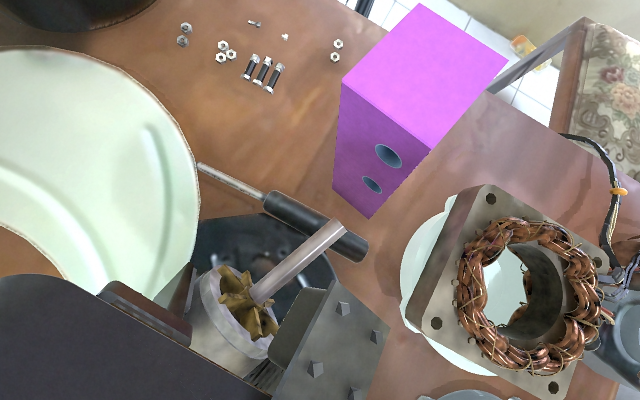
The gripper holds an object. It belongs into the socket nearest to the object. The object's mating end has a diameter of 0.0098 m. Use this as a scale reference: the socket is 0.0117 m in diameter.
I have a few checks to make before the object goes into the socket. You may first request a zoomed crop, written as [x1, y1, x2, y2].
[290, 150, 420, 280]
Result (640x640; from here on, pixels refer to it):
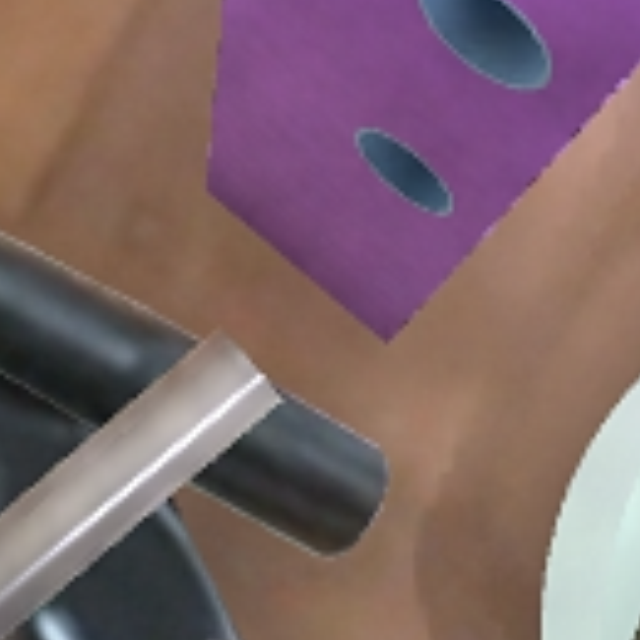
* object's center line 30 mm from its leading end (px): (31, 550)

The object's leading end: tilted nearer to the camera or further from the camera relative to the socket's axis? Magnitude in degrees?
nearer, 8°
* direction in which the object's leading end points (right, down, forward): [0.76, -0.65, 0.01]
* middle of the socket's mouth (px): (403, 171)
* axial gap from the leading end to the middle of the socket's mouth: 24.8 mm
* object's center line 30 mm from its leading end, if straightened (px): (55, 584)
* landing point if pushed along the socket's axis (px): (402, 192)
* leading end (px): (251, 363)

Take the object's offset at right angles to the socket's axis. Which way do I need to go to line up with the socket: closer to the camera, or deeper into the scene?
Closer to the camera.

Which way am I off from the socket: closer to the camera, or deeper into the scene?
Deeper into the scene.
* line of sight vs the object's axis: 89°
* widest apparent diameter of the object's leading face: 96 px
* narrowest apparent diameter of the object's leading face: 1 px

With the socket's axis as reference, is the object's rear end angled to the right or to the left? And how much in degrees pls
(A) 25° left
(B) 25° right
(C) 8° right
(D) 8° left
D
